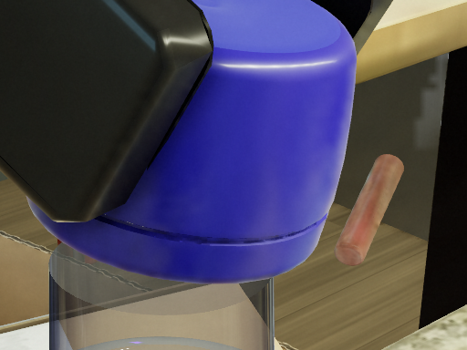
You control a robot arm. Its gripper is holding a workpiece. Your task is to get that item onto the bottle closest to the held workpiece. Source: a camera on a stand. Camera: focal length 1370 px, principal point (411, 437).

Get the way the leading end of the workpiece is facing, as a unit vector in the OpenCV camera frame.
[-0.23, 0.82, 0.52]

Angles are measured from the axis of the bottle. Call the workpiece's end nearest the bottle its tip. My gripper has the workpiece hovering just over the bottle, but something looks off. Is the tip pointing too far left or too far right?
Too far left.

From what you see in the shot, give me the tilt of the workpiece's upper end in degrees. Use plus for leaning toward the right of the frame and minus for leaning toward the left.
8°

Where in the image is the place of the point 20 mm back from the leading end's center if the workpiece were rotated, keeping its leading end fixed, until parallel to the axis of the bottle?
(174, 17)

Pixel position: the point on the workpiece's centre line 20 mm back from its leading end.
(204, 21)

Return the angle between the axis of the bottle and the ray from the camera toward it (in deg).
64°

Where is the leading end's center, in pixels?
(174, 217)

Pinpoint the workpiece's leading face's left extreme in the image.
(24, 194)

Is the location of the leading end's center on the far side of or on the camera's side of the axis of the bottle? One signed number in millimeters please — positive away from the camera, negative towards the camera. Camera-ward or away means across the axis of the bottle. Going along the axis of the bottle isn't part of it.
-1

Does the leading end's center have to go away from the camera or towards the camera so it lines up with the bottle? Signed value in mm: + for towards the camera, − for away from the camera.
-1

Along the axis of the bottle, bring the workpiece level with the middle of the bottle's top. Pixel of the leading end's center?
(174, 267)

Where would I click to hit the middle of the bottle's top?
(161, 261)

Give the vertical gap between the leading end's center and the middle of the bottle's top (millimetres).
6 mm
